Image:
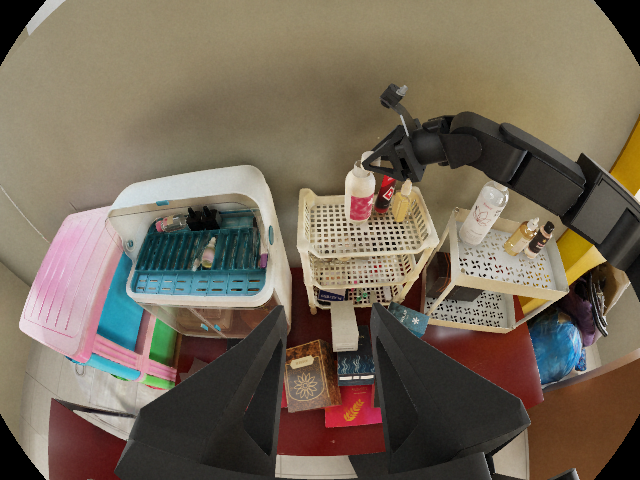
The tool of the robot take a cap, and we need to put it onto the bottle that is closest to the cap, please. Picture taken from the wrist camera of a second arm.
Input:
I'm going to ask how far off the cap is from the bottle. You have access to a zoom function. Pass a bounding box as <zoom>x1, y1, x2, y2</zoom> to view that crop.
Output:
<zoom>300, 140, 400, 240</zoom>
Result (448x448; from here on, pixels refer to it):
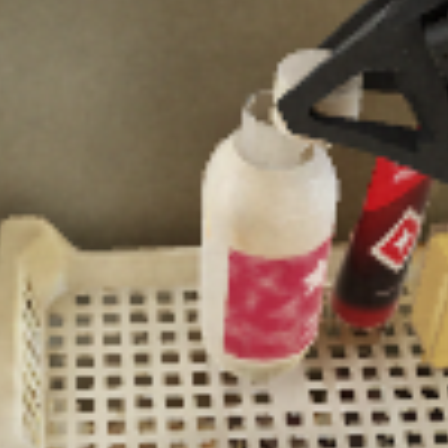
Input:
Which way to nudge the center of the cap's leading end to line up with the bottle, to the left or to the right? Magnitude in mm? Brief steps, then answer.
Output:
Bottom at (315, 117), bottle at (277, 109)
Gap along the axis ≈ 4.9 mm
Pushed straight on, it lands at (313, 127)
Its miss has a component of 37.7 px to the right
Scale that way ≈ 2.49 px/mm
Offset = 37.7 / 2.49 = 15.1 mm
=> left, 15.1 mm
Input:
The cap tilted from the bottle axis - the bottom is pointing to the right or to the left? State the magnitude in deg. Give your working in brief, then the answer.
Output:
Bottom at (315, 117)
10 mm back along its center line: (317, 98)
If it were straight, that would be at (317, 97)
The difference has a component of 0.2 px to the right
At about 2.56 px/mm, that's 0.2 / 2.56 = 0.1 mm
Its tail end leans asin(0.1 / 10) = 1° that way, so its bottom points to the left
=> left, 1°
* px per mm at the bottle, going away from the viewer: 1.4
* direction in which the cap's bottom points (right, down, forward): [0.04, 0.57, 0.82]
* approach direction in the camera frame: [0.03, 0.61, 0.79]
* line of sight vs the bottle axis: 55°
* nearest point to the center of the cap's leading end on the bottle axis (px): (278, 99)
